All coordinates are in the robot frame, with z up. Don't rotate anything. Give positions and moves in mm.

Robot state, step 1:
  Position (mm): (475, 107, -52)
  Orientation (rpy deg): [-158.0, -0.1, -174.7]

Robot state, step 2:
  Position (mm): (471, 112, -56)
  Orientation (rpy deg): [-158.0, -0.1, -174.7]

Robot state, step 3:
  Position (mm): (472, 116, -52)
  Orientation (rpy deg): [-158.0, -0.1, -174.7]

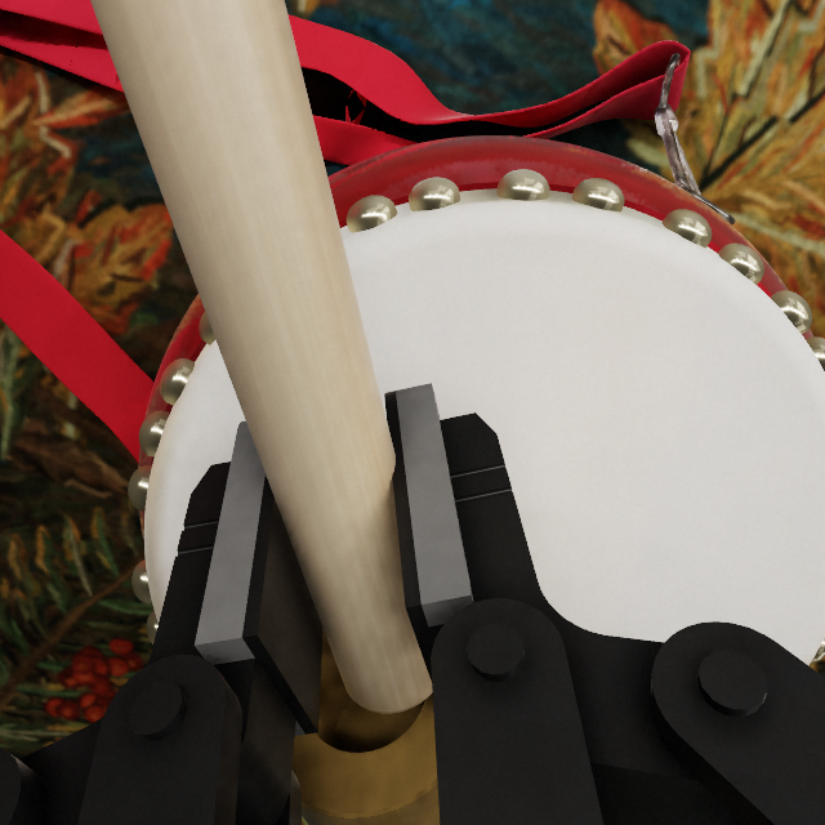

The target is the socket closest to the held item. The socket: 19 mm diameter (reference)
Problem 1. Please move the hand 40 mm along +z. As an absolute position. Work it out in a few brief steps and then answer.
Now at (472, 116, -52)
Move by (0, 0, 40)
x: 472 + 0 = 472
y: 116 + 0 = 116
z: -52 + 40 = -12
Answer: (472, 116, -12)

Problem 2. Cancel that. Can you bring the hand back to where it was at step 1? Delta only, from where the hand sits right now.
(3, -9, 0)
